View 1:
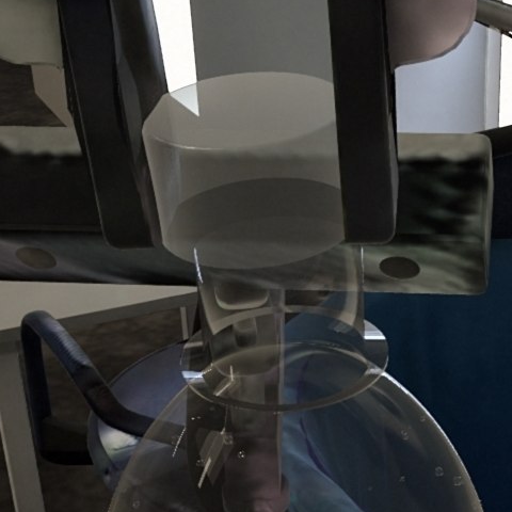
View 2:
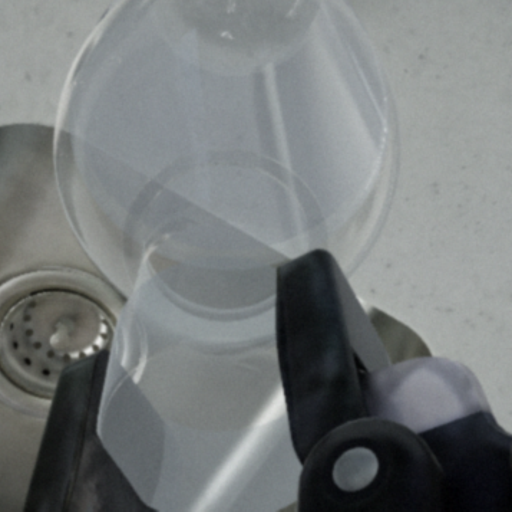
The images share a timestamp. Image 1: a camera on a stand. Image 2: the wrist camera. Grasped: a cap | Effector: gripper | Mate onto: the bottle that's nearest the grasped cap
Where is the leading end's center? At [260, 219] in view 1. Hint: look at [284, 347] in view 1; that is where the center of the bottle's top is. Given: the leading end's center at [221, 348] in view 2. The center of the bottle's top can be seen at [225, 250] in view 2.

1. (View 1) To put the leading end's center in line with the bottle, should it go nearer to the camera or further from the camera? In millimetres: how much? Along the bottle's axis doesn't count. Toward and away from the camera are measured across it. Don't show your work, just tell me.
further, 2.9 mm

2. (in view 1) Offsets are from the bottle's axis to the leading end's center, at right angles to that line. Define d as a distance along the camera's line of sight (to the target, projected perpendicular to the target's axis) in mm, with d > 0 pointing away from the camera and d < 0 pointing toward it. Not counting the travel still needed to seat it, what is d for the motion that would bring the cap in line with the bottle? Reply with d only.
2.9
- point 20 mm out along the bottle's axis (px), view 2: [223, 312]
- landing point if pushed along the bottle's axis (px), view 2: [224, 272]
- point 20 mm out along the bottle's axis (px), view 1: [277, 231]

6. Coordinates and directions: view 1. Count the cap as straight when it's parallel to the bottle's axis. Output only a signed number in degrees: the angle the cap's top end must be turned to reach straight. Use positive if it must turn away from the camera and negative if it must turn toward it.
5.0
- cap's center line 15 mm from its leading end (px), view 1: [248, 125]
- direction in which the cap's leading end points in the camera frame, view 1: [0.04, 0.85, 0.52]
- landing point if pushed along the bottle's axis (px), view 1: [269, 357]

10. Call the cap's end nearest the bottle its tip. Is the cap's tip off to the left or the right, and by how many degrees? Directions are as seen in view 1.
The right, 3.3°
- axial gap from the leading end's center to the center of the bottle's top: 23.2 mm
